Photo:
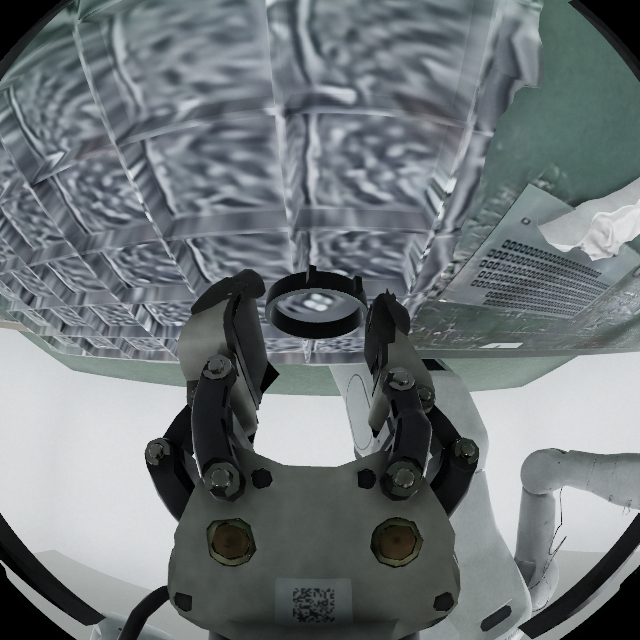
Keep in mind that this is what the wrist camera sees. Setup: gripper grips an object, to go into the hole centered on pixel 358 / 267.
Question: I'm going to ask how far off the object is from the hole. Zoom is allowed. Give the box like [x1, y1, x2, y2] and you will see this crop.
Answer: [180, 110, 530, 460]
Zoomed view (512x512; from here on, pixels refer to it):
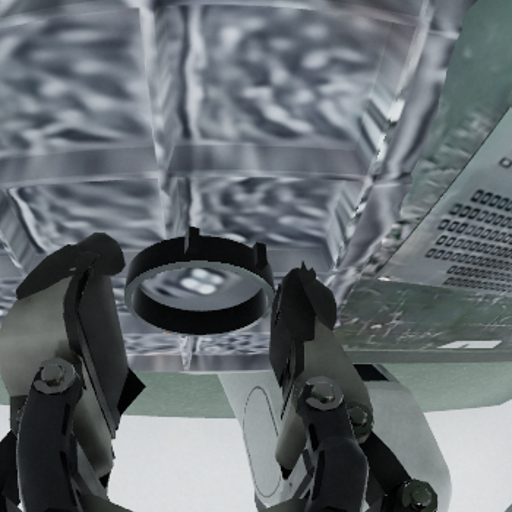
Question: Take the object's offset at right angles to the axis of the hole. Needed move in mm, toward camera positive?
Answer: -9.8 mm
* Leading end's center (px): (200, 273)
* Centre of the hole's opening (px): (261, 231)
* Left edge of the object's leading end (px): (134, 277)
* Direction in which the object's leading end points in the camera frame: [0.01, -0.88, 0.48]
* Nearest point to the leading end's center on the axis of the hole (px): (267, 286)
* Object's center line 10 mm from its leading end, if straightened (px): (200, 300)
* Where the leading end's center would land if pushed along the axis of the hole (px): (200, 217)
